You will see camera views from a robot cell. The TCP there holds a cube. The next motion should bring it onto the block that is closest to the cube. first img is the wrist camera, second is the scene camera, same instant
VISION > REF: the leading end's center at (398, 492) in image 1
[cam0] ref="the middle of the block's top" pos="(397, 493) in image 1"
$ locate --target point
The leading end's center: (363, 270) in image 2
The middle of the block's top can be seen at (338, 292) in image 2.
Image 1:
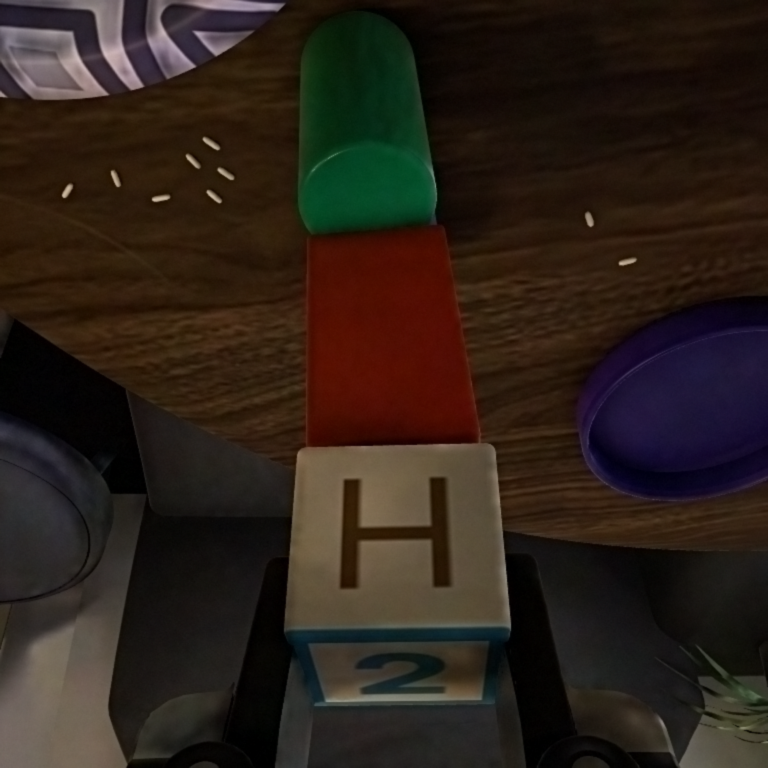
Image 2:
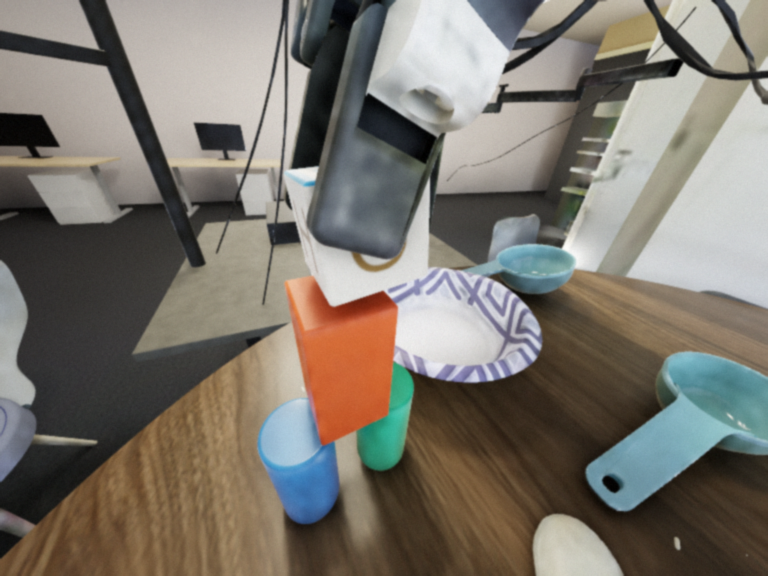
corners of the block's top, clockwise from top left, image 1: (304, 447), (482, 433), (478, 533), (323, 545)
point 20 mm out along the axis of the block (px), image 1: (405, 592)
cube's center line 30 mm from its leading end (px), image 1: (400, 670)
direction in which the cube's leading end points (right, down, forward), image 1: [0.00, -0.79, 0.61]
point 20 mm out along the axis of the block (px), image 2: (334, 233)
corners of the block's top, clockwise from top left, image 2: (282, 279), (362, 264), (400, 306), (300, 334)
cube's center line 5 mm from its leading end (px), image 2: (361, 256)
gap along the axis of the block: 6.2 mm
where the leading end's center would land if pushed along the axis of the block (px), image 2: (363, 286)
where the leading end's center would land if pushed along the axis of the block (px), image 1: (396, 463)
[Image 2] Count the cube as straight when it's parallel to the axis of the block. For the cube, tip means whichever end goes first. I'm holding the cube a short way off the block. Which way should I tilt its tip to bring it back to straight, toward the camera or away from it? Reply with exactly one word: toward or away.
away
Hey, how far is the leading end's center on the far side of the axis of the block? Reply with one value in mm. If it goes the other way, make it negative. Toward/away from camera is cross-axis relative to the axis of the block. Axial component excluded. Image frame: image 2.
2.8
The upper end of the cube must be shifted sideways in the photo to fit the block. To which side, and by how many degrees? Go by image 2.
Right, 6°
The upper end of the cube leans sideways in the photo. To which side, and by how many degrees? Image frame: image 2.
Left, 6°
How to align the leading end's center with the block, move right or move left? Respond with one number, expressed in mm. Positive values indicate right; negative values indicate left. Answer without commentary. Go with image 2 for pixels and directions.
-8.3
